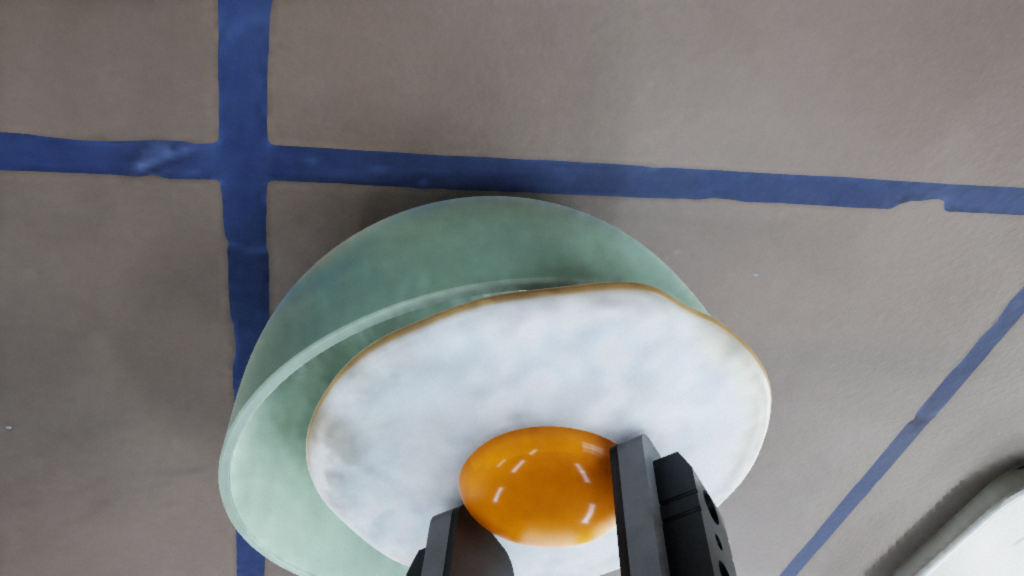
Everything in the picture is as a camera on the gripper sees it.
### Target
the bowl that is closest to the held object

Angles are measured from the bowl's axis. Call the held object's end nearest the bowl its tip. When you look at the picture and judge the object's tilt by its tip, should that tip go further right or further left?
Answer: The tip should go further left.
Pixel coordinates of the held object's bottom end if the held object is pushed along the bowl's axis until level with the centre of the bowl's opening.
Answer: (539, 414)
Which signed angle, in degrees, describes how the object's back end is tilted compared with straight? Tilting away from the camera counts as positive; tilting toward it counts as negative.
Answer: -4°
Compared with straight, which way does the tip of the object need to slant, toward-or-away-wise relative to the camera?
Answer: Toward the camera
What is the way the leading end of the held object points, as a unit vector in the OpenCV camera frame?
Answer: [-0.08, -0.67, 0.73]
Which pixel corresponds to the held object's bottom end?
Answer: (547, 447)
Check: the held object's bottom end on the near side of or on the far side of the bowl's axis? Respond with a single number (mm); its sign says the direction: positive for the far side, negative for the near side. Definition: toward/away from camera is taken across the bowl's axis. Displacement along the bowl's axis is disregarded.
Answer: -17.3
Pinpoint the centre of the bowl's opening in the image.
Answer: (496, 470)
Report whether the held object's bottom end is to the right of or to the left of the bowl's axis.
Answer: Right
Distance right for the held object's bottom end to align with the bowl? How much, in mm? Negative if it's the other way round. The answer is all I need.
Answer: -11.9
